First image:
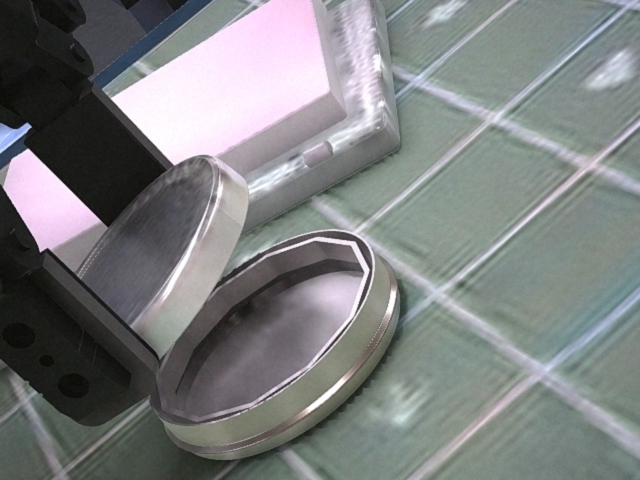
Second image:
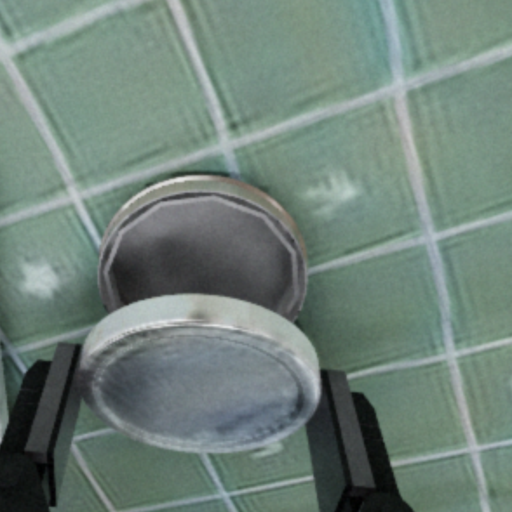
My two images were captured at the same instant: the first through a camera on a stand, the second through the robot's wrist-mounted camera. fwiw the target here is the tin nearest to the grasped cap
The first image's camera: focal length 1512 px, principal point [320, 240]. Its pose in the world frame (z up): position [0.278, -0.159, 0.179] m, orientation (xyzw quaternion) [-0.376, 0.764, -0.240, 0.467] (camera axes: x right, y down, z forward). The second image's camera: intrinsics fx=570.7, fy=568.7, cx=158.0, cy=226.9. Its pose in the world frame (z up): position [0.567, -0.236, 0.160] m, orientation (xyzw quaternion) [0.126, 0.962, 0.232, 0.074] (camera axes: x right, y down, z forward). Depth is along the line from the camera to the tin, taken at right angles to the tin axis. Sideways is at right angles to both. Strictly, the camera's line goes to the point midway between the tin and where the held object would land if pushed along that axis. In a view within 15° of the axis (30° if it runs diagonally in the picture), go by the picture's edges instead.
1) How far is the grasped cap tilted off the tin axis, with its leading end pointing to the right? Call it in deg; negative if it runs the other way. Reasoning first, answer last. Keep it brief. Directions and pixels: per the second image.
Leading end at [197, 369]
10 mm back along its center line: [196, 401]
If it were straight, that would be at [197, 395]
The difference has a component of 0.2 px to the left
At about 3.69 px/mm, that's 0.2 / 3.69 = 0.1 mm
Its rear end leans asin(0.1 / 10) = 1° that way, so its leading end points to the right
Answer: 1
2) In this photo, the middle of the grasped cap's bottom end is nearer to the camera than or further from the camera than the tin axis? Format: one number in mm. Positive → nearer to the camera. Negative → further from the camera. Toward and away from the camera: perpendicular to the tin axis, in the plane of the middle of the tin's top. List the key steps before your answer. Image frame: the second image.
The second image: leading end at [197, 369], tin at [200, 285]
The first image: leading end at [153, 290], tin at [258, 323]
Let g be the gap along the axis, d the offset away from the second image's camera, and s the offset to the right in the second image
s ≈ 0.0 mm
In the second image it looks 24.2 mm out along the axis: 0.55 g + 0.83 d = 24.2
In the first image it looks 20.9 mm out along the axis: 0.88 g + 0.15 d - 0.44 s = 20.9
Solving: g = 21.2 mm, d = 15.1 mm
Answer: -15.1
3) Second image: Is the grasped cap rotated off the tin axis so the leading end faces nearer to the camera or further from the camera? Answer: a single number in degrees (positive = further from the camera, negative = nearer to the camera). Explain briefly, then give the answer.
If it were straight, the grasped cap would be seen about 42° from end-on
It's seen about 57° from end-on
Its rear end leans 57 - 42 = 15° further from the camera, so its leading end points nearer to the camera
Answer: -15
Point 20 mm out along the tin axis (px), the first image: [210, 262]
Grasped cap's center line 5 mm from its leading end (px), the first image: [137, 278]
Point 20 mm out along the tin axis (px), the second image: [199, 325]
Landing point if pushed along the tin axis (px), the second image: [199, 324]
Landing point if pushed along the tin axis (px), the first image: [205, 353]
